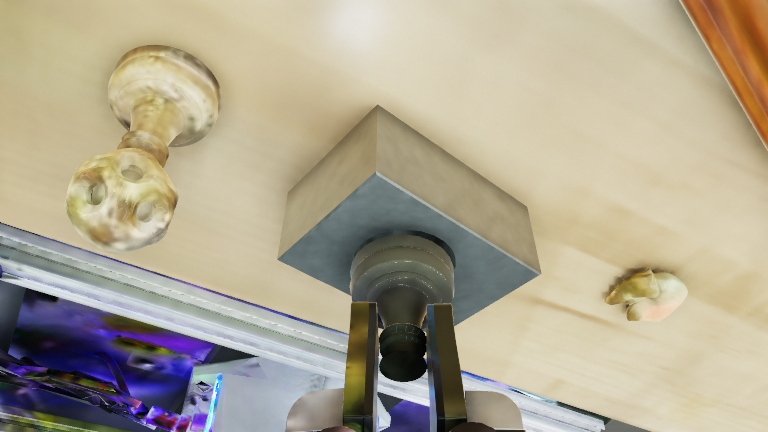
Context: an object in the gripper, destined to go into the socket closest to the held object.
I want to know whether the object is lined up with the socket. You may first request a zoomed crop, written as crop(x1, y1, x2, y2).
crop(310, 160, 560, 410)
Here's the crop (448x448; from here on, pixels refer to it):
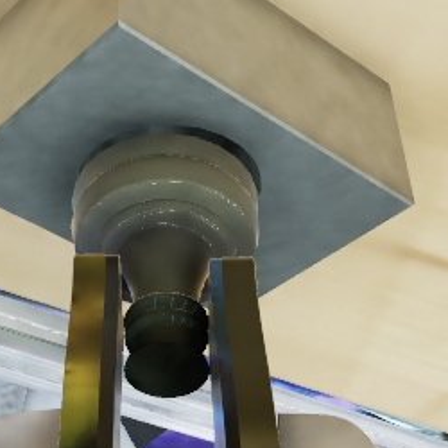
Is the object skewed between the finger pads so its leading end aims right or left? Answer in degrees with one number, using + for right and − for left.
0.3
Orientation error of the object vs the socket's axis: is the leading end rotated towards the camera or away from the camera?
Away
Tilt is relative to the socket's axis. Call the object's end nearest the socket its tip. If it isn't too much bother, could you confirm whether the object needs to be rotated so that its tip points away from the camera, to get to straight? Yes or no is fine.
No
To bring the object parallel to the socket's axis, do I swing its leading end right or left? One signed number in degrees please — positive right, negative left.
-0.1
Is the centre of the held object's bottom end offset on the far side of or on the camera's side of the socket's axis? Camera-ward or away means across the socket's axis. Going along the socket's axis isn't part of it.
Camera's side
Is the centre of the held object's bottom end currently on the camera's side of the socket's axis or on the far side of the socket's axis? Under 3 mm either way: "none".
Camera's side
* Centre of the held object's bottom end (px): (164, 204)
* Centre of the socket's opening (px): (168, 187)
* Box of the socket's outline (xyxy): [74, 124, 261, 243]
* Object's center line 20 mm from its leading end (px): (165, 294)
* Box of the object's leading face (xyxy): [71, 133, 257, 269]
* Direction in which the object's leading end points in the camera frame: [0.01, -0.61, 0.79]
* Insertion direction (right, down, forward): [0.01, -0.73, 0.69]
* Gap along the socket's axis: 7.4 mm
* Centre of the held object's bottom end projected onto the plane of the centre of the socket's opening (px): (164, 170)
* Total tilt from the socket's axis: 8.8 degrees
